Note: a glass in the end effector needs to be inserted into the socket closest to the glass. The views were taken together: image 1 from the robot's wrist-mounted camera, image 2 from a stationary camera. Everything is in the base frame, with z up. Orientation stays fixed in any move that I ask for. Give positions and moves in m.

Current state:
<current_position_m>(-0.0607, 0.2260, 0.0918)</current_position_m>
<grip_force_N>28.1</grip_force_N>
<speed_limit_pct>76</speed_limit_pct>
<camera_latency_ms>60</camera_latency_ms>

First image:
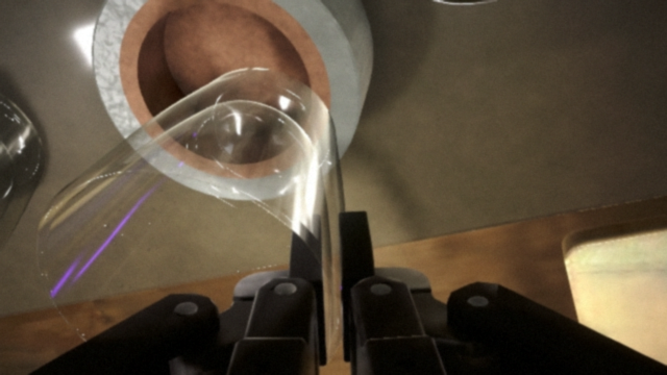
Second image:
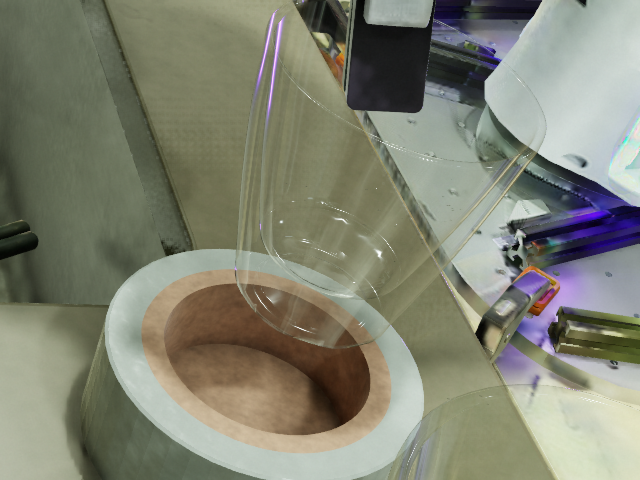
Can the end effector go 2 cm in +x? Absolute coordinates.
(-0.0407, 0.2260, 0.0918)
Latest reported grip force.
28.1 N
